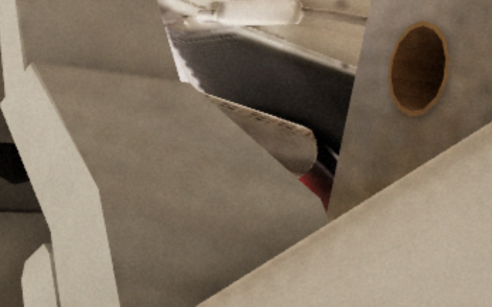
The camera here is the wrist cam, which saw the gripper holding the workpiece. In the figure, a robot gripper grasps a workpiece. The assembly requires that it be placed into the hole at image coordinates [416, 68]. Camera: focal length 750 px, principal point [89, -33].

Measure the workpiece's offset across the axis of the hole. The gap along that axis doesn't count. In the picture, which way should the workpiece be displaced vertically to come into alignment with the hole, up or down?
Up
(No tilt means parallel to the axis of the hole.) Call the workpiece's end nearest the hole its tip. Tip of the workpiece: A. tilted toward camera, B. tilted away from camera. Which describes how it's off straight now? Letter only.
B
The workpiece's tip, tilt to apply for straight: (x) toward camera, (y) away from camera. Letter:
x
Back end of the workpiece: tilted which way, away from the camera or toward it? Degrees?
Toward the camera, 10°
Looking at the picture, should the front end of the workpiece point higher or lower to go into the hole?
higher
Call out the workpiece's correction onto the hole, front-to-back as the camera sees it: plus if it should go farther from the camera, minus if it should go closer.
-3.9 mm
